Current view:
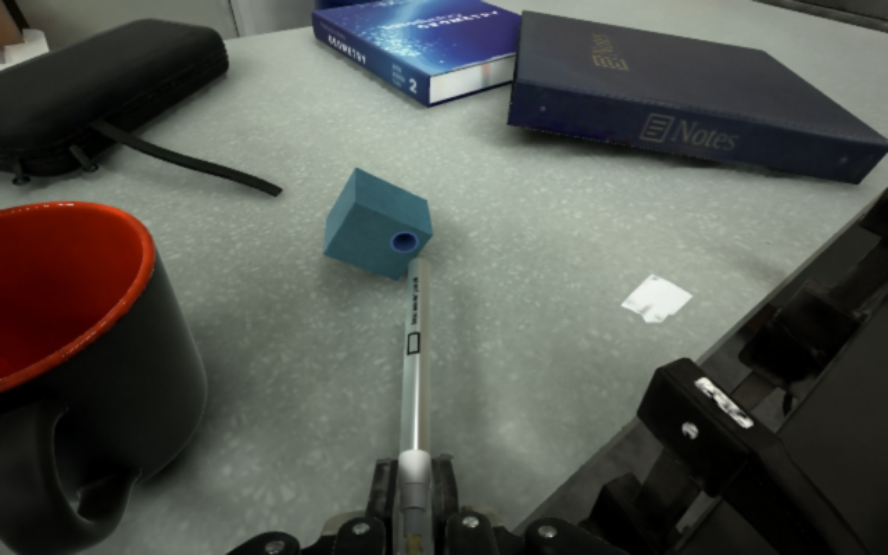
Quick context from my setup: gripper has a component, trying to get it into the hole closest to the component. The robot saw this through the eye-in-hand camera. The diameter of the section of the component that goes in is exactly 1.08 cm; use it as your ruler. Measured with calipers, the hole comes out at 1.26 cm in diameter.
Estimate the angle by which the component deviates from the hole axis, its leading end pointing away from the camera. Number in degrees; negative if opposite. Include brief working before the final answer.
Leading end at (419, 264)
50 mm back along its center line: (417, 344)
If it were straight, that would be at (429, 344)
The difference has a component of 1.0 px towards the camera
At about 1.41 px/mm, that's 1.0 / 1.41 = 0.7 mm
Its rear end leans asin(0.7 / 50) = 1° that way, so its leading end points away from the camera
So: 1

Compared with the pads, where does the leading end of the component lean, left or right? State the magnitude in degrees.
right, 2°

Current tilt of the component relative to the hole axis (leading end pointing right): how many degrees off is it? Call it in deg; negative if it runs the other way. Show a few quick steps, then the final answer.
Leading end at (419, 264)
50 mm back along its center line: (417, 344)
If it were straight, that would be at (429, 344)
The difference has a component of 12.1 px left
At about 2.35 px/mm, that's 12.1 / 2.35 = 5.1 mm
Its rear end leans asin(5.1 / 50) = 6° that way, so its leading end points right
So: 6

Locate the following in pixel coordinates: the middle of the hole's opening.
(404, 242)

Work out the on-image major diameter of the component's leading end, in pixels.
21 px

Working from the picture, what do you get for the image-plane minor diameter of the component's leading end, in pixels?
16 px

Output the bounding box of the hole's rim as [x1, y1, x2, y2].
[392, 233, 416, 251]

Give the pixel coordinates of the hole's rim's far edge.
(405, 251)

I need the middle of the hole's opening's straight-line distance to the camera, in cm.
24.3 cm

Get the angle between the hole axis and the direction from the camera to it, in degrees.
40°

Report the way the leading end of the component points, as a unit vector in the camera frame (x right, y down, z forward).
[-0.03, -0.70, 0.71]

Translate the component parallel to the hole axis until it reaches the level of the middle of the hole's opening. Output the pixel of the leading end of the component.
(415, 238)

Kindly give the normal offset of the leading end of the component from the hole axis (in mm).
6.5 mm
